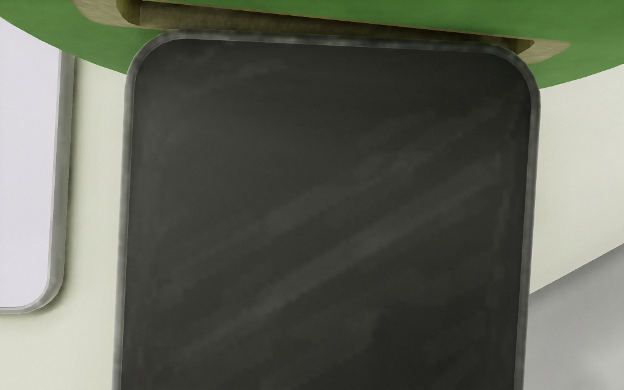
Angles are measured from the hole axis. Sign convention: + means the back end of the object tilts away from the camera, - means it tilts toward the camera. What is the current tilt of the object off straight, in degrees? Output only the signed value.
+4
